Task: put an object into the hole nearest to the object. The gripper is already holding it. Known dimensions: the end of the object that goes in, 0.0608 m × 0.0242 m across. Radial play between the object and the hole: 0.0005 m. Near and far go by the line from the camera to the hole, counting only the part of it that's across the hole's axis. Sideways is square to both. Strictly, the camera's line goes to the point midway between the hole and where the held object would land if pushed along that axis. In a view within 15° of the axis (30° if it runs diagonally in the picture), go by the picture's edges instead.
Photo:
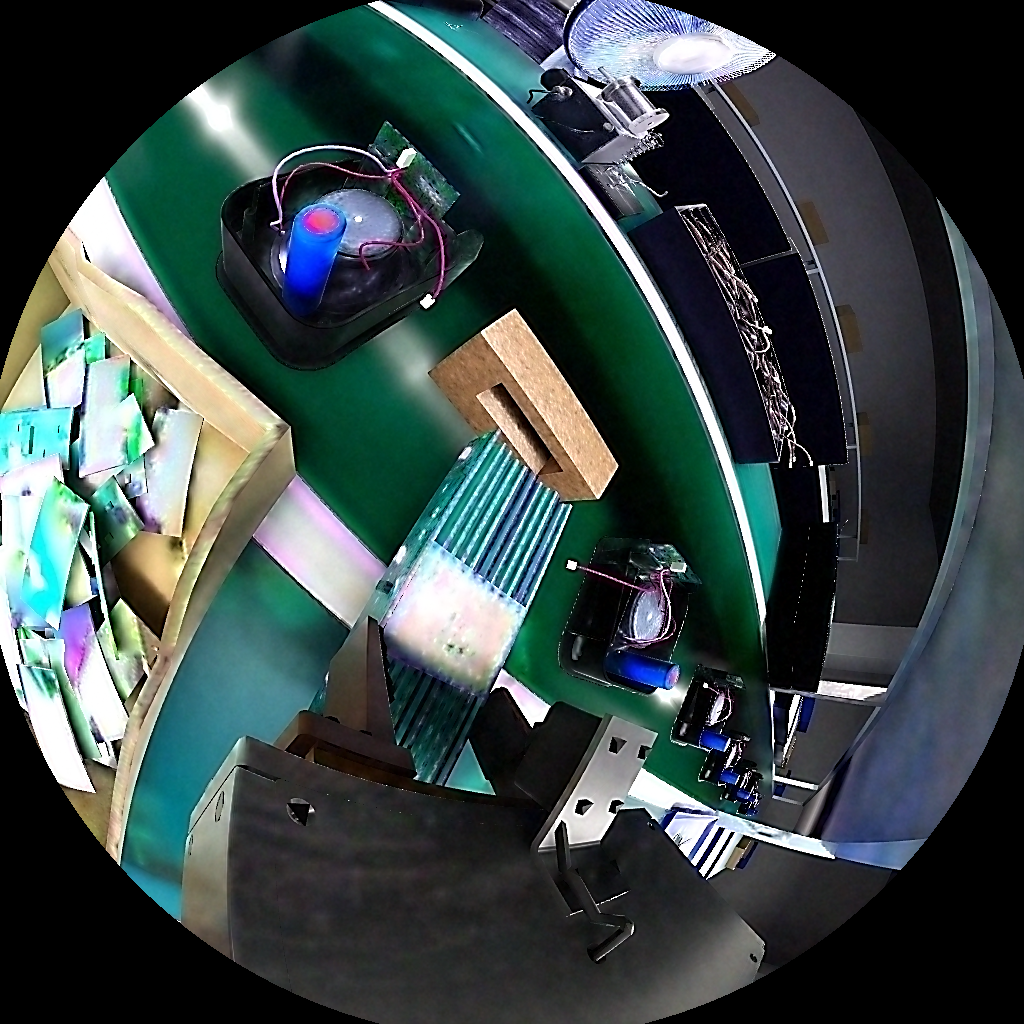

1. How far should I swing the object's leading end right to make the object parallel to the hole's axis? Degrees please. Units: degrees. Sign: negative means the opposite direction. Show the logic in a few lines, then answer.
Leading end at [523, 473]
50 mm back along its center line: [481, 553]
If it were straight, that would be at [466, 544]
The difference has a component of 16.9 px right
At about 2.15 px/mm, that's 16.9 / 2.15 = 7.9 mm
Its tail end leans asin(7.9 / 50) = 9° that way, so its leading end points left
So: 9
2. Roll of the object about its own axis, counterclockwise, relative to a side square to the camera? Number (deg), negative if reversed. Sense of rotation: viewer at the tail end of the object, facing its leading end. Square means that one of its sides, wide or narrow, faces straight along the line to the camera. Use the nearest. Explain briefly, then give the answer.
Across its leading end, its midline runs from [484, 433] to [557, 508]
Square to the camera, that would run from [472, 446] to [574, 500]
So it's rolled about 31° clockwise
So: -31
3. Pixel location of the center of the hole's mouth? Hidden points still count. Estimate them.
[520, 432]
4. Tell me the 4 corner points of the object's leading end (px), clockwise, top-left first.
[470, 439], [500, 426], [573, 505], [542, 510]
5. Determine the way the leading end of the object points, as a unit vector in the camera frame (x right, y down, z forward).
[0.41, -0.79, 0.45]
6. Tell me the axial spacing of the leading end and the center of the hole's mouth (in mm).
21.7
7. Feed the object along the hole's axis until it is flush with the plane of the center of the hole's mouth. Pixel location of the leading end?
[544, 447]
